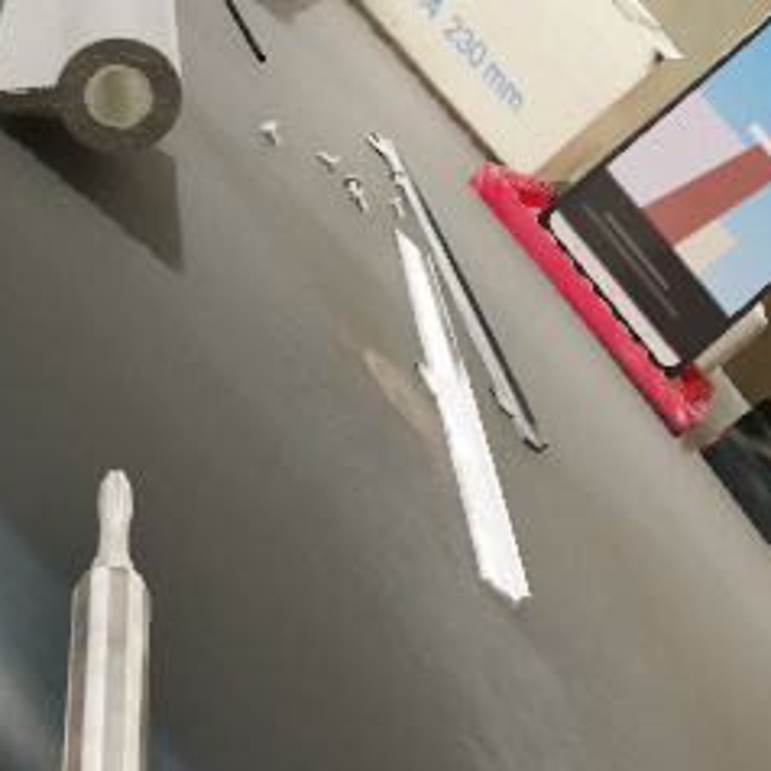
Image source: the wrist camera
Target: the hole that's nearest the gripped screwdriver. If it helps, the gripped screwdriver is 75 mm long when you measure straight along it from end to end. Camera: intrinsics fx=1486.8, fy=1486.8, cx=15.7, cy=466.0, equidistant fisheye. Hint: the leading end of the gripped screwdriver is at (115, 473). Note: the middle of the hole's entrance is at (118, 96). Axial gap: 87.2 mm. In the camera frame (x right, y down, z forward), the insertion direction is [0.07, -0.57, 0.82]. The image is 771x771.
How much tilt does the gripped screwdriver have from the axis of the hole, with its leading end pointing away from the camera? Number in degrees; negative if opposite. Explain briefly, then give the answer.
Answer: If it were straight, the gripped screwdriver would be seen about 35° from end-on
It's seen about 48° from end-on
Its back end leans 48 - 35 = 13° away from the camera, so its leading end points towards the camera
So: -13
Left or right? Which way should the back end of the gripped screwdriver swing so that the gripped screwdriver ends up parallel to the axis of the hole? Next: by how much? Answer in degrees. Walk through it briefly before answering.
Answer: Leading end at (115, 473)
30 mm back along its center line: (106, 729)
If it were straight, that would be at (111, 681)
The difference has a component of 3.5 px left
At about 11.74 px/mm, that's 3.5 / 11.74 = 0.3 mm
Its back end leans asin(0.3 / 30) = 1° that way, so its leading end points right
So: right, 1°
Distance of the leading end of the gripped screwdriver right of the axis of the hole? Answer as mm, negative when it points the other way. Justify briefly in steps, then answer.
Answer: Leading end at (115, 473), hole at (118, 96)
Gap along the axis ≈ 87.2 mm
Pushed straight in, it lands at (120, 136)
Its miss has a component of 1.9 px right
Scale that way ≈ 6.71 px/mm
Offset = 1.9 / 6.71 = 0.3 mm
So: 0.3
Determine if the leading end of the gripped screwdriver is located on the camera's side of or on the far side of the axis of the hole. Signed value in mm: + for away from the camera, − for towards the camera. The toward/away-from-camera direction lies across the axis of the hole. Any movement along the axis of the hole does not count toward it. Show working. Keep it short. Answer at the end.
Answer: Leading end at (115, 473), hole at (118, 96)
Gap along the axis ≈ 87.2 mm
Pushed straight in, it lands at (120, 136)
Its miss has a component of 39.7 px away from the camera
Scale that way ≈ 6.19 px/mm
Offset = 39.7 / 6.19 = 6.4 mm
So: 6.4
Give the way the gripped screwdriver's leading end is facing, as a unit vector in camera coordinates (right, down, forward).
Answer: [0.07, -0.74, 0.67]
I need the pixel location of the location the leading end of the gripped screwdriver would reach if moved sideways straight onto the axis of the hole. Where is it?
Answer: (114, 419)
